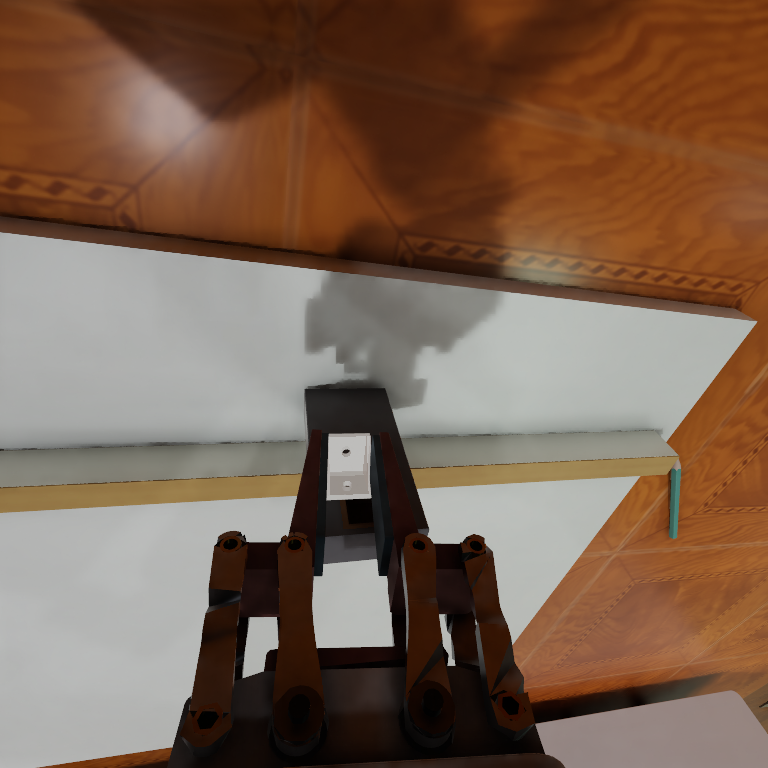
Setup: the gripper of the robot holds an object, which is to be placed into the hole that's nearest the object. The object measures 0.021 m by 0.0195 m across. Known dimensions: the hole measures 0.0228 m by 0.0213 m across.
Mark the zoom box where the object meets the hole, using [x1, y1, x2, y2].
[240, 390, 400, 550]
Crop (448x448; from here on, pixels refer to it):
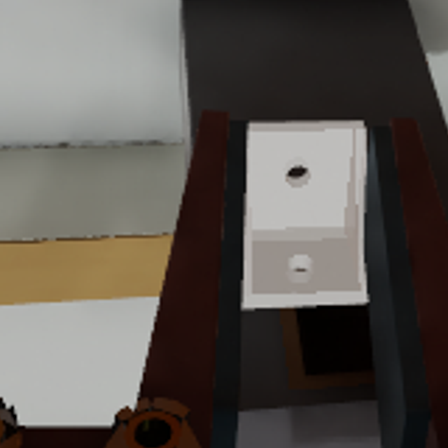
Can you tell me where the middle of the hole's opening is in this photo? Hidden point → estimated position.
(364, 317)
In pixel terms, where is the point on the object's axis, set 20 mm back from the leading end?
(307, 165)
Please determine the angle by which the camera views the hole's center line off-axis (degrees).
40°
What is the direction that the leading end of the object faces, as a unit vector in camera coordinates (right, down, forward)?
[-0.11, 0.90, 0.42]
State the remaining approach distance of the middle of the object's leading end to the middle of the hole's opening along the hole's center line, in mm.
8 mm
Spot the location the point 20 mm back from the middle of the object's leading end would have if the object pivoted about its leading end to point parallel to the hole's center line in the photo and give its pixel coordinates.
(308, 180)
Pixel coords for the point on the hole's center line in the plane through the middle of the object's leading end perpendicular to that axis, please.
(369, 286)
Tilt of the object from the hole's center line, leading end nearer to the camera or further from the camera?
nearer
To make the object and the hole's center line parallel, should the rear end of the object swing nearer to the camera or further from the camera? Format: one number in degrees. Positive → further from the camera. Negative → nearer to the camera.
-11
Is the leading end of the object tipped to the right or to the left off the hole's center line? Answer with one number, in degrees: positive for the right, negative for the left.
+2
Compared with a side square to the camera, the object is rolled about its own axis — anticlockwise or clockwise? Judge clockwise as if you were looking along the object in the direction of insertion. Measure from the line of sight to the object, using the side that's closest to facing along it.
anticlockwise
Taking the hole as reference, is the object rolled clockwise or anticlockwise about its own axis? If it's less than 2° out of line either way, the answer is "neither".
neither
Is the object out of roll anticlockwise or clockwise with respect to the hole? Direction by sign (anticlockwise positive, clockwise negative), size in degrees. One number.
-1
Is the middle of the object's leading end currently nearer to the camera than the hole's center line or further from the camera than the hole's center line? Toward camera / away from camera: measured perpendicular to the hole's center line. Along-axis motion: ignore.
further
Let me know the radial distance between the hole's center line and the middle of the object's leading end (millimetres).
12 mm
